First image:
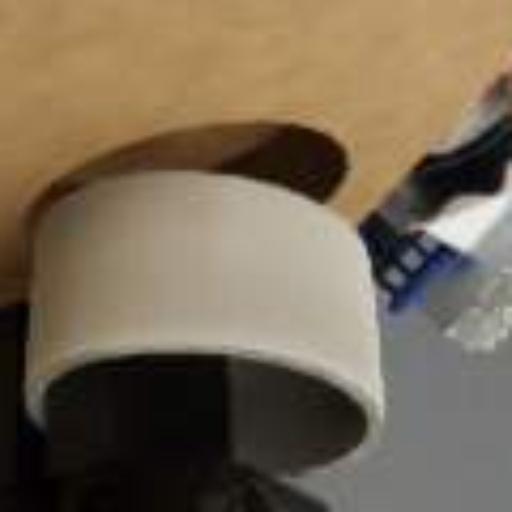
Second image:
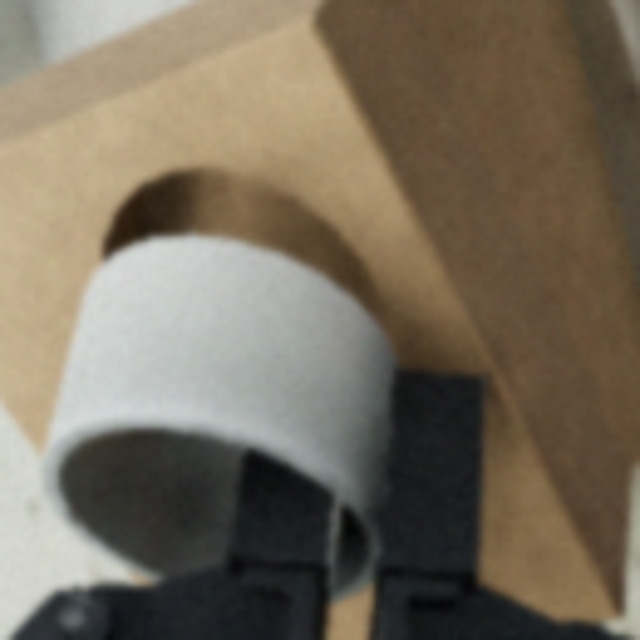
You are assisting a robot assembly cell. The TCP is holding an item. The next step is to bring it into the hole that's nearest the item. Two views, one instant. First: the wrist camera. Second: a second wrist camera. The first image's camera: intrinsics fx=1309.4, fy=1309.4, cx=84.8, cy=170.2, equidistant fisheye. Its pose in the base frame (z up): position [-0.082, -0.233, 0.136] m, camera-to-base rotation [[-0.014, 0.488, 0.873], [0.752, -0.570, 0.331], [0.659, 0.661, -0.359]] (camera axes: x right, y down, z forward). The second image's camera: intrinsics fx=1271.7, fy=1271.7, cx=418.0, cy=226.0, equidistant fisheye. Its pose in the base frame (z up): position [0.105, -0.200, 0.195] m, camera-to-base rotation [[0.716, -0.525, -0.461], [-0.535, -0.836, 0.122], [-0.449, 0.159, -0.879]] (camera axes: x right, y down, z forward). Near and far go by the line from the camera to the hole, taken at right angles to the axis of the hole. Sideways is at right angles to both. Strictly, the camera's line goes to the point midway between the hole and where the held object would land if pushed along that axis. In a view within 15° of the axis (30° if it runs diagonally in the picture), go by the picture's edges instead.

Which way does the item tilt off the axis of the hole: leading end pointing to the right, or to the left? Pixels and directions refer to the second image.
Left

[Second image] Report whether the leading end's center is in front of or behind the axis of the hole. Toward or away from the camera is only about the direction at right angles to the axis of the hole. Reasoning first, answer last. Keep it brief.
The second image: leading end at [243, 354], hole at [247, 329]
The first image: leading end at [206, 258], hole at [191, 201]
Let g be the gap along the axis, d the offset away from the second image's camera, and s the offset to the right in the second image
s ≈ 0.7 mm
In the second image it looks 2.2 mm out along the axis: 0.64 g + 0.77 d = 2.2
In the first image it looks 5.8 mm out along the axis: 0.9 g - 0.42 d + 0.07 s = 5.8
Solving: g = 5.6 mm, d = -1.8 mm
So: In front

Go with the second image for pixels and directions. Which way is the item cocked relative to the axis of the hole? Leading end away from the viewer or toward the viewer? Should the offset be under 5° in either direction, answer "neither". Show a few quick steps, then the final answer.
If it were straight, the item would be seen about 41° from end-on
It's seen about 56° from end-on
Its rear end leans 56 - 41 = 15° away from the viewer, so its leading end points toward the viewer
So: Toward
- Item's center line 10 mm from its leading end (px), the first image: [207, 347]
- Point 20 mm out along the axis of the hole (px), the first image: [253, 385]
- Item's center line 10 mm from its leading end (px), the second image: [229, 447]
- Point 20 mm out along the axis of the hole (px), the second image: [183, 466]
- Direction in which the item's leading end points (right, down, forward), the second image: [0.05, -0.76, 0.65]
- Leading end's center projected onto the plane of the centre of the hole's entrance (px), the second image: [259, 319]
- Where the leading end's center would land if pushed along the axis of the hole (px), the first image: [189, 210]
